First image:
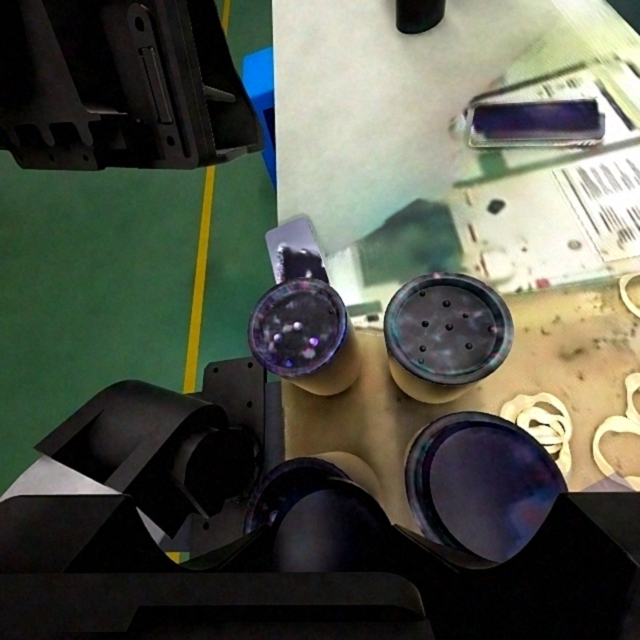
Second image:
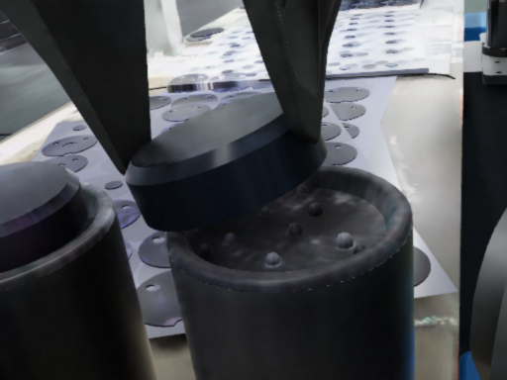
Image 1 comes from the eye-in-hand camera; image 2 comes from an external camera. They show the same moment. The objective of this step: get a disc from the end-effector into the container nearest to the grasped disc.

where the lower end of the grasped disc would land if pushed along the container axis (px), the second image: (238, 205)
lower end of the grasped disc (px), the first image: (331, 545)
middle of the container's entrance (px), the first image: (304, 533)
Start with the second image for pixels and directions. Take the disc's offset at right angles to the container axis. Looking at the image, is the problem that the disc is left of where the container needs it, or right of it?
It's left of it.
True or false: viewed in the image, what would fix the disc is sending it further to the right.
True
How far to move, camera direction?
8.3 mm toward the camera.
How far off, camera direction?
8.3 mm too far from the camera.
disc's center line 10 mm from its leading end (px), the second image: (222, 150)
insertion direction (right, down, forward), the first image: [0.25, 0.37, 0.90]
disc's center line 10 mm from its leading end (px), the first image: (331, 552)
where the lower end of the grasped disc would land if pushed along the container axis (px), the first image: (334, 539)
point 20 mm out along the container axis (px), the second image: (278, 149)
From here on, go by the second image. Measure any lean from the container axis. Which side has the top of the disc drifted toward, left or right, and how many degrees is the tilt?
Left, 13.3°
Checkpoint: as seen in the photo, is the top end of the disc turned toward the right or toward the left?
left
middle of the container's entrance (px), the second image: (285, 212)
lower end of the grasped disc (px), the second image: (234, 180)
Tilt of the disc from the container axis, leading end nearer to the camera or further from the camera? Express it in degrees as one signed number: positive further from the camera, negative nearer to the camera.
-5.1
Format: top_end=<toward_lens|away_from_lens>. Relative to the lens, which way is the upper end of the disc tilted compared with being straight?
top_end=away_from_lens
